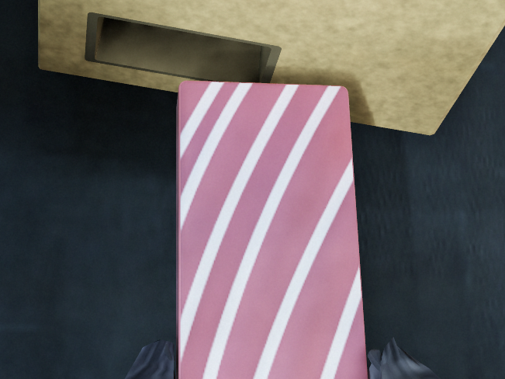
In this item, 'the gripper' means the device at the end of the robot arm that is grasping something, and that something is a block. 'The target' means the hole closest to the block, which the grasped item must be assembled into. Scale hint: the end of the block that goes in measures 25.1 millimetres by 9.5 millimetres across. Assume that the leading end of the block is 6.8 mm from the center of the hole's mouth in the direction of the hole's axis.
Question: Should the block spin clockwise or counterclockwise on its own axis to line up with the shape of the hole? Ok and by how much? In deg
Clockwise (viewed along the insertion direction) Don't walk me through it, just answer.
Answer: 3.7° clockwise
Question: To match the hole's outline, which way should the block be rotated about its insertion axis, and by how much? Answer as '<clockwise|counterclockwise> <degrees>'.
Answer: clockwise 3.7
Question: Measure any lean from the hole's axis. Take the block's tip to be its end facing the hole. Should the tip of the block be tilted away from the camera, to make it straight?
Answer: Yes
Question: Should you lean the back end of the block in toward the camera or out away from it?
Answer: toward
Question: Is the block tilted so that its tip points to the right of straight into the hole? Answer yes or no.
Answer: no
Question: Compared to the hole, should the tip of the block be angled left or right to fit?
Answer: Right.
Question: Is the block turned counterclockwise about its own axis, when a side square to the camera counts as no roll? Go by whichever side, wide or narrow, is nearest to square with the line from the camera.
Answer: No
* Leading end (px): (260, 92)
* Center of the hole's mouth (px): (181, 53)
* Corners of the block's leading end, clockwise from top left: (178, 78), (348, 81), (335, 104), (176, 102)
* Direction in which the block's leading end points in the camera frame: [-0.05, -0.92, 0.39]
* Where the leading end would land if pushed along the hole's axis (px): (263, 56)
